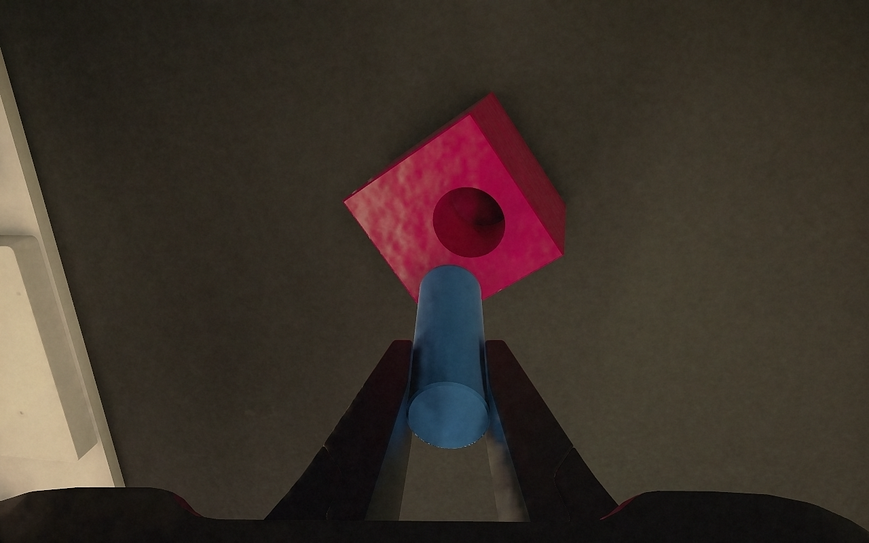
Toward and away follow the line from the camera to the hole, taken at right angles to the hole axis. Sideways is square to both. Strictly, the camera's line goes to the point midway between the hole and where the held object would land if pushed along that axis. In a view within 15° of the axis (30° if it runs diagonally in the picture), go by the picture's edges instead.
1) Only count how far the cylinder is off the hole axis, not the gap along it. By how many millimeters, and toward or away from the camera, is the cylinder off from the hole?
12.4 mm away from the camera.
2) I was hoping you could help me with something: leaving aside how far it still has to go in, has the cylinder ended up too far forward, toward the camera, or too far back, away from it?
back
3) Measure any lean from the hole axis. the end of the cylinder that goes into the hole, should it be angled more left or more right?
right
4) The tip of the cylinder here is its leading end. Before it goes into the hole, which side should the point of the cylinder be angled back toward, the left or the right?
It should be angled back toward the right.
